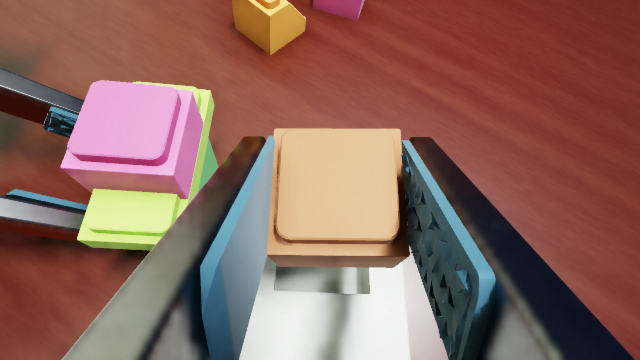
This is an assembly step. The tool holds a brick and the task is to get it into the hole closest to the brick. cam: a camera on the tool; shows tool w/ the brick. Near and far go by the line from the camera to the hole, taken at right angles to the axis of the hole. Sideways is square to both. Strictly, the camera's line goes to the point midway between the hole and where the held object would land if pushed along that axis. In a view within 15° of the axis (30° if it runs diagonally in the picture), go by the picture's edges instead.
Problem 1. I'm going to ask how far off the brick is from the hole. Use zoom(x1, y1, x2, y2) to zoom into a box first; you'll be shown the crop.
zoom(160, 100, 420, 360)
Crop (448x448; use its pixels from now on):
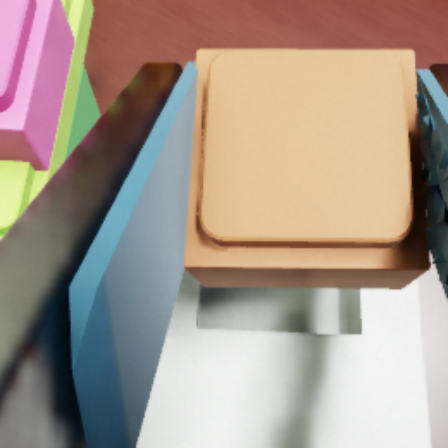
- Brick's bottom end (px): (302, 190)
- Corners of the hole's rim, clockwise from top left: (207, 171), (356, 180), (362, 335), (195, 328)
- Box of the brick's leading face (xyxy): [201, 102, 405, 289]
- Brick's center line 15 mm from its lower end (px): (304, 160)
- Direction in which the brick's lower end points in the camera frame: [0.03, 0.36, 0.93]
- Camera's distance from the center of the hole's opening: 13.5 cm
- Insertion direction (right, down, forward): [-0.11, 0.43, 0.90]
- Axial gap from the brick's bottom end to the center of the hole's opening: 36.9 mm
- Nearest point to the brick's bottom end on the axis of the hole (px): (307, 191)
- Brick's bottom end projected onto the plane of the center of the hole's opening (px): (277, 248)
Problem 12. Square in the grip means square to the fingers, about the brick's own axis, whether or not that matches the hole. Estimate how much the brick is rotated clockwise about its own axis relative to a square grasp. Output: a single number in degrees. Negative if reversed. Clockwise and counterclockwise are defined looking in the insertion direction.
0
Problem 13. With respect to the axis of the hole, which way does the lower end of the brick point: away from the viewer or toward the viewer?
Away
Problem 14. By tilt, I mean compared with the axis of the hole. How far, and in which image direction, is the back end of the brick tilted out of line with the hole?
5° to the left
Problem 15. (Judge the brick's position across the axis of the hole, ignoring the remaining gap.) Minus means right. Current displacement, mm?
0.8 mm
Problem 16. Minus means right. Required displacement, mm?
-0.8 mm
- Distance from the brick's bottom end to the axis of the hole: 0.8 mm
